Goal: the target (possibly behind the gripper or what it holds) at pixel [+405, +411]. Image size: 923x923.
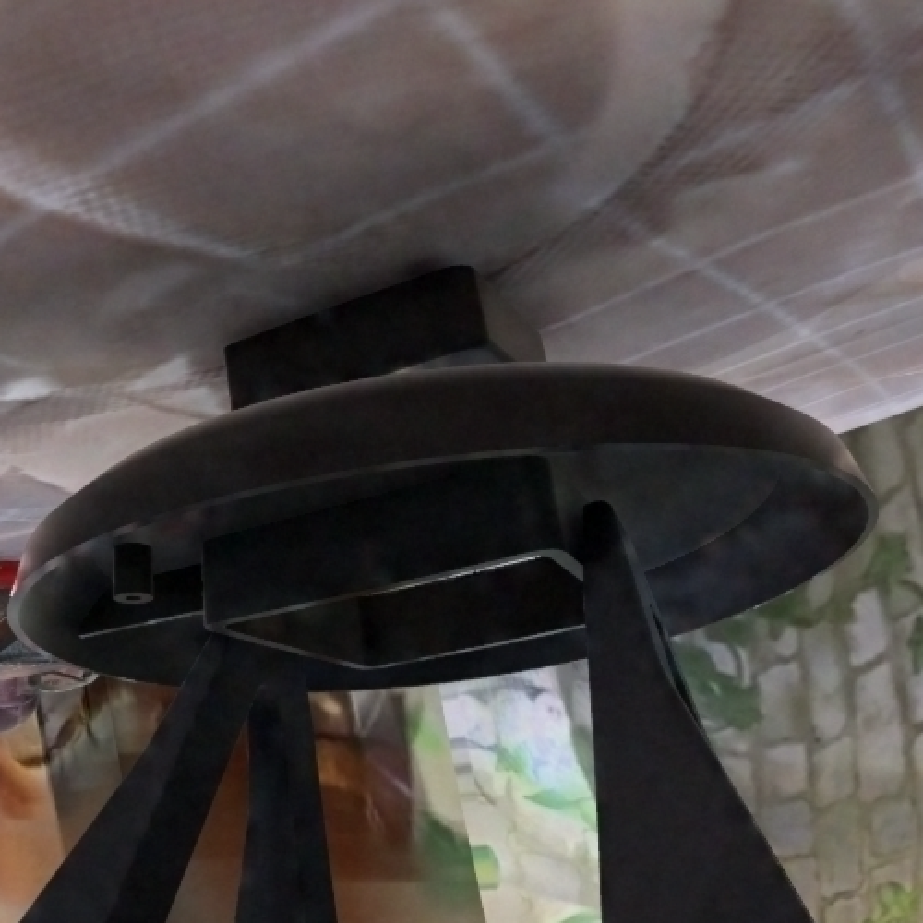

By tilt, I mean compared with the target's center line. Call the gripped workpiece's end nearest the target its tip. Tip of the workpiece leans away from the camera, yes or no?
Yes
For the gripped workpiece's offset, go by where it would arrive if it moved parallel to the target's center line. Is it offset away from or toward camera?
Toward
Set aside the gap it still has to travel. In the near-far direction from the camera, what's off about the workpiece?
It's too near the camera.
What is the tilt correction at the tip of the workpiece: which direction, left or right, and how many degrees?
Left, 4°
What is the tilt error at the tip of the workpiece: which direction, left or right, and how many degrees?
Right, 4°
